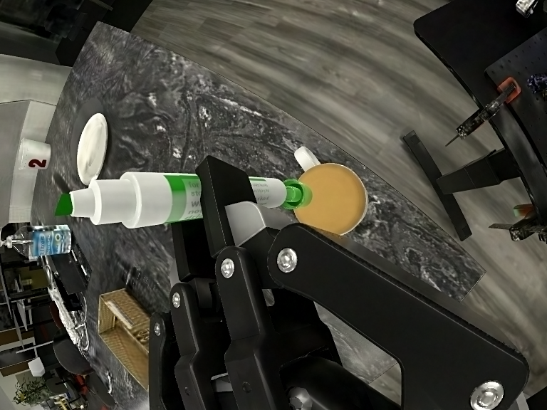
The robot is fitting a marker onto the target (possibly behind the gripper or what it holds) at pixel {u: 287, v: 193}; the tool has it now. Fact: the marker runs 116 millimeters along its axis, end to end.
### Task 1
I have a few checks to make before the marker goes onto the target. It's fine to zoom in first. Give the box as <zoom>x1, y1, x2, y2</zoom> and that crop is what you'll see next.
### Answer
<zoom>210, 130, 310, 230</zoom>
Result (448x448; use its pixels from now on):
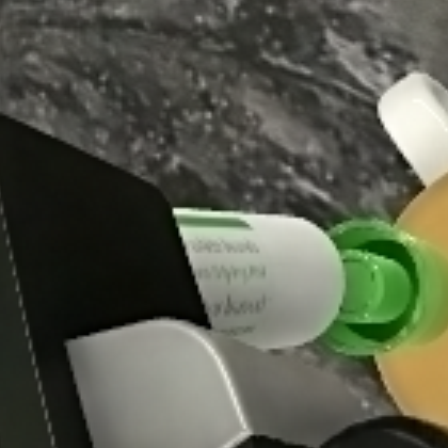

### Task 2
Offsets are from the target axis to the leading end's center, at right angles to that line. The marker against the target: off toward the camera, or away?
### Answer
away

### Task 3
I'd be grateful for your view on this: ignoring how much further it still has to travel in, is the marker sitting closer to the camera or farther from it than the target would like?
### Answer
farther

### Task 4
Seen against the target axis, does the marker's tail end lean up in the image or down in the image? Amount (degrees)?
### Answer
Down, 4 deg

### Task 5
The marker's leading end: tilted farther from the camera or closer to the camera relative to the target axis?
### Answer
Closer

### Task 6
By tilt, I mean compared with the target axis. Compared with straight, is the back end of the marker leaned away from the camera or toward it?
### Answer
Away from the camera
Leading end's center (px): [288, 281]
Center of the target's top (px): [349, 285]
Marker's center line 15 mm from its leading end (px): [228, 283]
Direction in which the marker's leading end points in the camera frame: [0.47, -0.06, 0.88]
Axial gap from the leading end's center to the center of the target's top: 4.3 mm
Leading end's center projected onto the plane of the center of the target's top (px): [300, 282]
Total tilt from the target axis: 7 deg
